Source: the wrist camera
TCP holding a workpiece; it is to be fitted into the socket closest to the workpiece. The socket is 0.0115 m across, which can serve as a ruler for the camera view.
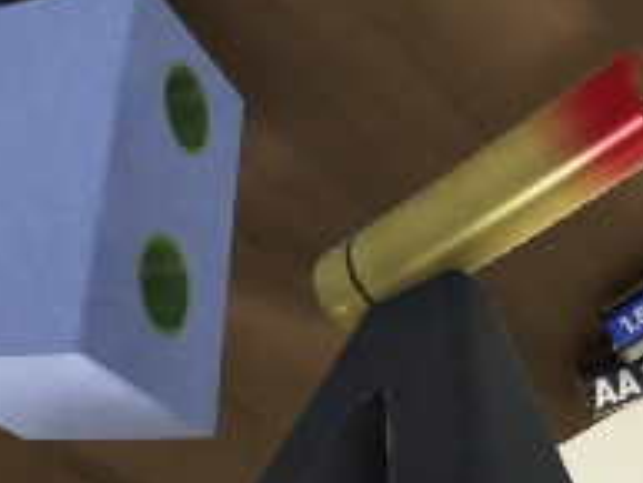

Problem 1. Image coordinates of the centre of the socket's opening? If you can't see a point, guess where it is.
(165, 284)

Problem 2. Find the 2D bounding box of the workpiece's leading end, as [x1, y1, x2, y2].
[307, 257, 373, 337]

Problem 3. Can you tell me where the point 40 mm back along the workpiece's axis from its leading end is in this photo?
(620, 118)

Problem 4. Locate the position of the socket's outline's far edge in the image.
(187, 283)

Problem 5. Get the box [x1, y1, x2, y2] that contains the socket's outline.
[141, 238, 187, 331]

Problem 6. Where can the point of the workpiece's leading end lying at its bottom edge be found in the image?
(357, 336)

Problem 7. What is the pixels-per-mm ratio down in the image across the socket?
8.1

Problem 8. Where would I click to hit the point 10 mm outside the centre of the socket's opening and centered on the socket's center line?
(238, 277)

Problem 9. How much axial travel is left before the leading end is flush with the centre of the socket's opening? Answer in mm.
22.0 mm

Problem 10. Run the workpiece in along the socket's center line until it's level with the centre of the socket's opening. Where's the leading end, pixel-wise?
(172, 314)

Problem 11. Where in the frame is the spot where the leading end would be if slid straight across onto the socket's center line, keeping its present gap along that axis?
(333, 265)

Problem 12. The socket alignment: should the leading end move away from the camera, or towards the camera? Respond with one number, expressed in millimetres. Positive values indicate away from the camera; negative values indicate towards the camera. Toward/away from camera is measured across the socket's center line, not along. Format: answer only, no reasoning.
-1.1

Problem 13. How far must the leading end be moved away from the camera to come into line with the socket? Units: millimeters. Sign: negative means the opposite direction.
-1.1

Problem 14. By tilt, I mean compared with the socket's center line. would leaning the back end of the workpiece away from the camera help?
yes

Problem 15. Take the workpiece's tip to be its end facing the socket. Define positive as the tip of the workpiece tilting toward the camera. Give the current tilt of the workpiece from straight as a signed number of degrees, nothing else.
-21

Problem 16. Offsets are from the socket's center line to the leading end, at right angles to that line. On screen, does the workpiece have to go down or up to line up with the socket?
Up

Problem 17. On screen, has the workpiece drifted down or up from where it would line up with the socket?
Down

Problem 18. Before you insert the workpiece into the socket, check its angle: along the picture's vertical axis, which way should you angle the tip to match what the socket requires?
Up

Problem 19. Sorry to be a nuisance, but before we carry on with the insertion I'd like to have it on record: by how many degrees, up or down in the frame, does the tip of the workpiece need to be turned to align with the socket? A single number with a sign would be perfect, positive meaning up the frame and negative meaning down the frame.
+19°
